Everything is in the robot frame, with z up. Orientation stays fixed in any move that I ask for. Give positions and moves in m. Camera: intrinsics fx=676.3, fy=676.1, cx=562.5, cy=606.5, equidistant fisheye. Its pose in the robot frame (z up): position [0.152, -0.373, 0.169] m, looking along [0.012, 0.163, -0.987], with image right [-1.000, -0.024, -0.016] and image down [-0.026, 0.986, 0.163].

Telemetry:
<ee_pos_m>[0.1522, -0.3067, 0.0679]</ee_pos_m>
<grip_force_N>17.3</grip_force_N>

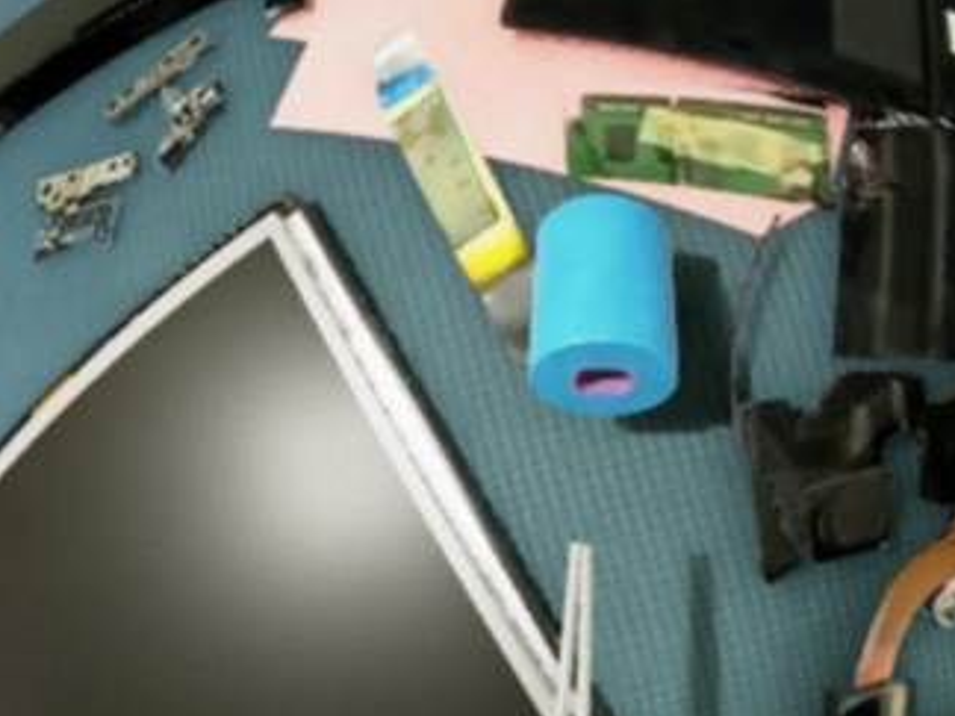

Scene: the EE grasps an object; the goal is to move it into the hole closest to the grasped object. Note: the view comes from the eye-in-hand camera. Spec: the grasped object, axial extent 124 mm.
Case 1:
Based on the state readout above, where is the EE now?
[0.1522, -0.3067, 0.0679]
